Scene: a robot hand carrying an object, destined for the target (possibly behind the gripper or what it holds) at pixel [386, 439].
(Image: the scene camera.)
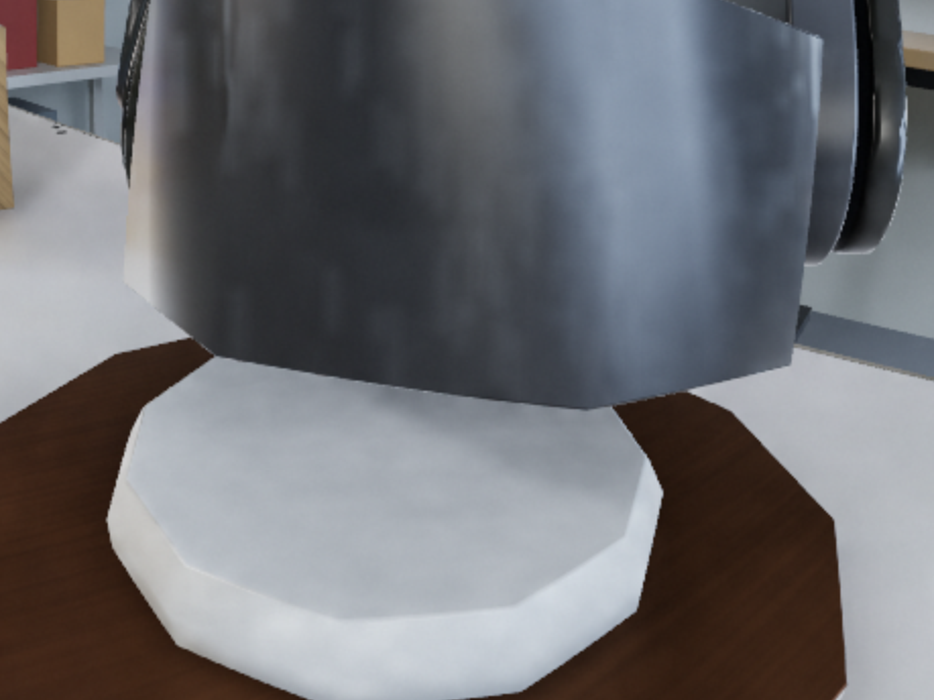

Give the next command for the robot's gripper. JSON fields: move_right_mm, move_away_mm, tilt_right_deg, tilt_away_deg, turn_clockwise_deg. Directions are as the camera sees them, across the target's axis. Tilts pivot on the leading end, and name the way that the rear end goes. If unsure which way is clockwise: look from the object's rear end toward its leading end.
{"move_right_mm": -6.2, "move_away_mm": -12.3, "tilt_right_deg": -3, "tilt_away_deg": -13, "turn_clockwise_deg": 0}

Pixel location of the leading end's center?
(458, 310)

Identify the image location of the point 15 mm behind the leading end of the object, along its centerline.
(473, 158)

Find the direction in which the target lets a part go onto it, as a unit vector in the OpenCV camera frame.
[-0.07, 0.98, 0.21]

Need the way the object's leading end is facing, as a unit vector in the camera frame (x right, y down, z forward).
[-0.10, 0.99, -0.03]

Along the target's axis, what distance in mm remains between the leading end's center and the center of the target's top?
7.6 mm

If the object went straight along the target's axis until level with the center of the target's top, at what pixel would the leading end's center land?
(454, 377)

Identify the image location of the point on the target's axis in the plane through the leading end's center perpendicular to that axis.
(387, 365)
